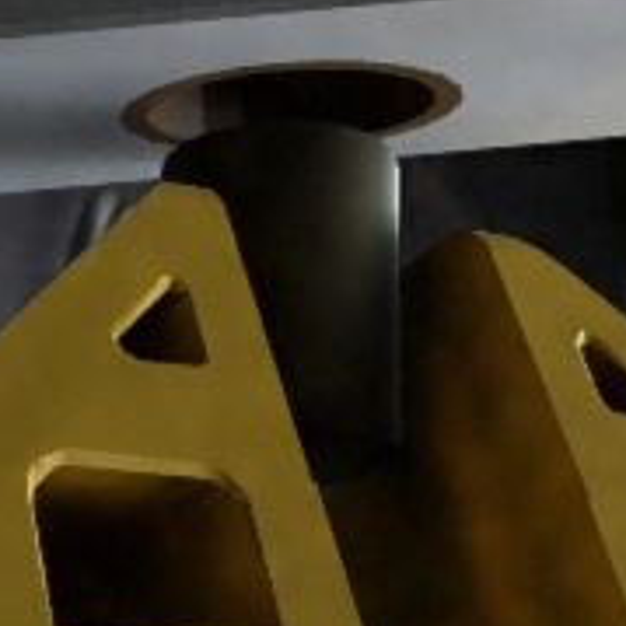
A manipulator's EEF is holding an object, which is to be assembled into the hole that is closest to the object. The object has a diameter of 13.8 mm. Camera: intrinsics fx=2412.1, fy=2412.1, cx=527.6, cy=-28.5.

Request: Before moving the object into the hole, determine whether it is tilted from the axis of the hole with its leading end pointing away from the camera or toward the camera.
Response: Away

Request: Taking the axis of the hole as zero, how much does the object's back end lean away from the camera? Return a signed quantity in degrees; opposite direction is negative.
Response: -8

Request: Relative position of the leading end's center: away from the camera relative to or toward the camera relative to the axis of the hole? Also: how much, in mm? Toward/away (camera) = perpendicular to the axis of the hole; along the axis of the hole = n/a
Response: Away, 5.1 mm

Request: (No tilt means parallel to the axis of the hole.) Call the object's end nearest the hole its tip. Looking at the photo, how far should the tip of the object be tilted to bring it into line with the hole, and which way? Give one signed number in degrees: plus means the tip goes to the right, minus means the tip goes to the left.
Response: -2°

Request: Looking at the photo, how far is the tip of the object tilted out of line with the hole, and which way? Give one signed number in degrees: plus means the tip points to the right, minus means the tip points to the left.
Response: 2°

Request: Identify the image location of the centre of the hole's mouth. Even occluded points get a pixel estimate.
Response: (293, 109)

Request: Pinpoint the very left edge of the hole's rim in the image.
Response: (147, 119)

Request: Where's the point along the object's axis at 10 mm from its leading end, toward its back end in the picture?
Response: (284, 326)

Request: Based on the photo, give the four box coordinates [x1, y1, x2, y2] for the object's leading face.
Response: [161, 117, 396, 204]

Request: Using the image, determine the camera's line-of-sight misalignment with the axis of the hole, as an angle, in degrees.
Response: 75 degrees

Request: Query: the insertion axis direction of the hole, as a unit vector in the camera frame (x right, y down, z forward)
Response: [-0.09, -0.95, 0.31]

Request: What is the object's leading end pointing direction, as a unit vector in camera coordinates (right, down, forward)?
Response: [-0.07, -0.90, 0.44]

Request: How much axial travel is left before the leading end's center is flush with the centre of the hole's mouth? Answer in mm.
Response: 1.8 mm

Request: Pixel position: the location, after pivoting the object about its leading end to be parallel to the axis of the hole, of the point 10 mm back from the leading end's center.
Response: (289, 331)

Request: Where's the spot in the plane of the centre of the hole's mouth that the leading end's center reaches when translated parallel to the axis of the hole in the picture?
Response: (277, 132)
